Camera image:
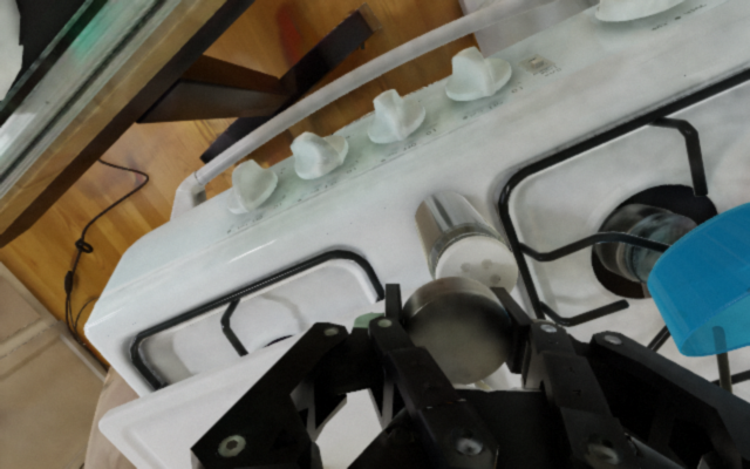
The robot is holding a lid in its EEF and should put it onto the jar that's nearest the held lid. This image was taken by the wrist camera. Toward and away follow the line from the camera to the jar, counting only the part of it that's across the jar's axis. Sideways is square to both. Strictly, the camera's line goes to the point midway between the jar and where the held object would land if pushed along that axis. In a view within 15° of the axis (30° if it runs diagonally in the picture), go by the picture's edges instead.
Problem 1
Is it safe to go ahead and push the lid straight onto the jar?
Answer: Not yet. Move the lid 19.2 mm right. Then guide it straight on.
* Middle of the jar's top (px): (477,277)
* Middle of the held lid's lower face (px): (450,322)
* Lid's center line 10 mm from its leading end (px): (455,336)
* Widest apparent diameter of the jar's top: 82 px
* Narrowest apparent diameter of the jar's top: 70 px
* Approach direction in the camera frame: [0.01, -0.35, 0.94]
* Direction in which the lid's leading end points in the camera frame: [0.01, -0.33, 0.95]
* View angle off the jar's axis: 31°
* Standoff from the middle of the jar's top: 25.1 mm
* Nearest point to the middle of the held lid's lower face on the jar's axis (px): (494,305)
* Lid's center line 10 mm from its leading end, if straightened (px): (455,336)
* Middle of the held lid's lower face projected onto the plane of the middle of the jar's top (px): (440,292)
